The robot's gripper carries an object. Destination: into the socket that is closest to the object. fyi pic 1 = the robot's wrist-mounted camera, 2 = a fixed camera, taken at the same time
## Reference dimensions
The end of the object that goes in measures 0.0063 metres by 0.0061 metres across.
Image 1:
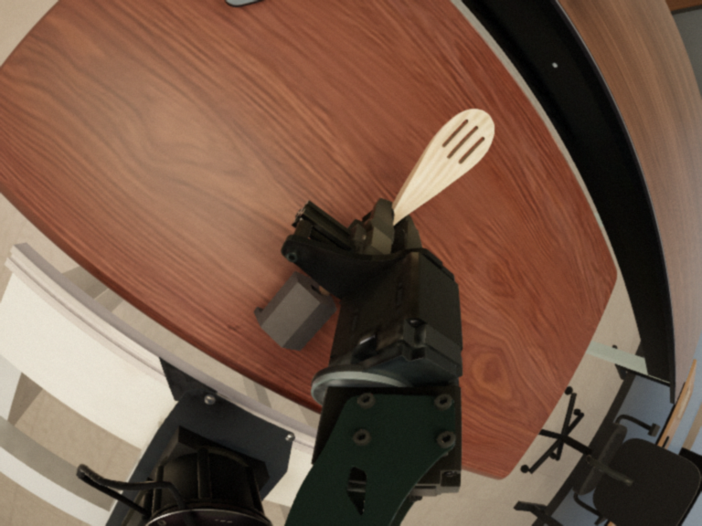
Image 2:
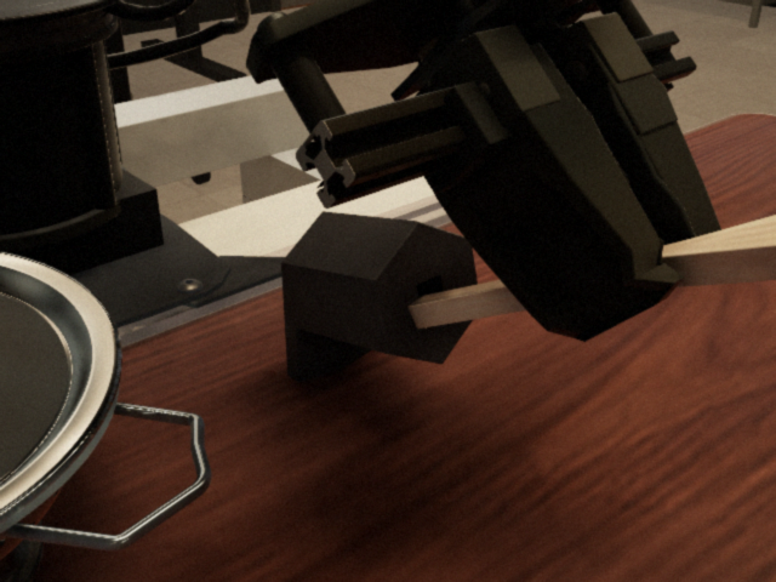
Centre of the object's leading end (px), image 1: [323, 291]
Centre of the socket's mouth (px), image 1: [316, 289]
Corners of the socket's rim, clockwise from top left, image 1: [310, 284], [319, 290], [321, 295], [312, 289]
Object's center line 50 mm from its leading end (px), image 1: [374, 236]
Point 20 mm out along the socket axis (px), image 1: [336, 265]
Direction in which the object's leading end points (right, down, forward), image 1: [-0.63, 0.67, 0.40]
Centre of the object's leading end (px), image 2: [419, 312]
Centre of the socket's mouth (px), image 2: [431, 294]
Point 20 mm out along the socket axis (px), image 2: [493, 307]
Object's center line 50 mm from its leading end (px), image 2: [593, 276]
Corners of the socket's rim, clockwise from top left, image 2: [416, 285], [440, 274], [445, 304], [422, 315]
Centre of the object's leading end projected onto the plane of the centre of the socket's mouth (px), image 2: [416, 311]
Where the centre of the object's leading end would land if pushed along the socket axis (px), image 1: [322, 292]
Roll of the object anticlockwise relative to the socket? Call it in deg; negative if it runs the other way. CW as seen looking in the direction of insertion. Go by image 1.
+5
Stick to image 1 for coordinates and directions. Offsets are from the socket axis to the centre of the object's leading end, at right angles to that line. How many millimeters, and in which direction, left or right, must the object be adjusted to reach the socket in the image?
4.1 mm, left
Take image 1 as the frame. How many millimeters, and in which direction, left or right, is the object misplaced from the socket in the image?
4.1 mm, right
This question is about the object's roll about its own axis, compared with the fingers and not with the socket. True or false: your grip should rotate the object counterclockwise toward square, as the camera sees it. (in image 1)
False
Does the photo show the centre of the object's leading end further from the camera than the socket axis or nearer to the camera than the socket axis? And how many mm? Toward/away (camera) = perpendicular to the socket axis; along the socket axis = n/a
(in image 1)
Further, 4.2 mm
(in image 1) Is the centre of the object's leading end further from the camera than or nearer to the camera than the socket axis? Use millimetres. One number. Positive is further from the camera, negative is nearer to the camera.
+4.2
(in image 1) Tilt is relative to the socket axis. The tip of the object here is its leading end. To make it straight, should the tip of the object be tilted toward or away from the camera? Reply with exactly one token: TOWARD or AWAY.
TOWARD
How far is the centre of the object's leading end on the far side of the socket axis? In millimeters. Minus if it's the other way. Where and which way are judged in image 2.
-3.7
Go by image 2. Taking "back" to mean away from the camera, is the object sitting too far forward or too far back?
too far forward
